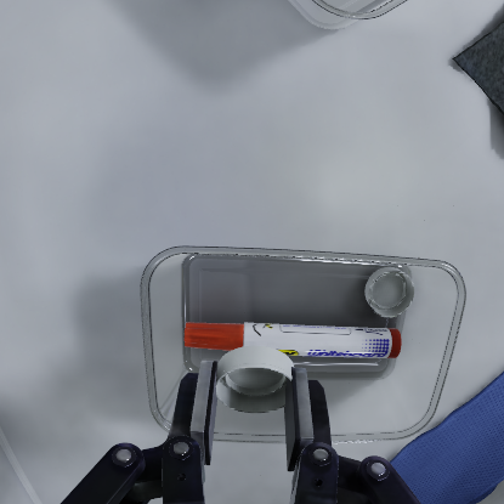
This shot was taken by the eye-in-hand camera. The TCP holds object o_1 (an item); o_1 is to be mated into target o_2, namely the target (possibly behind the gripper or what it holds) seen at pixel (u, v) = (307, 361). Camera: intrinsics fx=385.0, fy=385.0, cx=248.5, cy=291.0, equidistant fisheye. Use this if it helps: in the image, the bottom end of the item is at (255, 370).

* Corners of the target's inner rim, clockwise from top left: (143, 251), (469, 268), (424, 435), (156, 434)
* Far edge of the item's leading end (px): (262, 392)
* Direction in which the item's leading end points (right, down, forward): [0.02, -0.65, 0.76]
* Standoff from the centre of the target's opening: 31.7 mm
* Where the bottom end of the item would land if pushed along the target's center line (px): (254, 337)
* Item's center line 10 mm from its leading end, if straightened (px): (255, 383)
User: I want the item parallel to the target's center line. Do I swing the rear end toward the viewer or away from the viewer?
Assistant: Toward
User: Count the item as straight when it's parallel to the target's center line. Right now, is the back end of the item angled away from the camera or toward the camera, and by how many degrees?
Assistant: Away from the camera, 20.9 degrees
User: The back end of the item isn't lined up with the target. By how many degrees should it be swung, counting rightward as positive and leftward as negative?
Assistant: +4.9°
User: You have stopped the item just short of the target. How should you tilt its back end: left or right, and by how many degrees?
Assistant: Right, 4.9°
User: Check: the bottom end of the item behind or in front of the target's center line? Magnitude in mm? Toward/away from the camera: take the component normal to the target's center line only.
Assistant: 18.2 mm in front
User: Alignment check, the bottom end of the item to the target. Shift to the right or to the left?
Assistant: Right
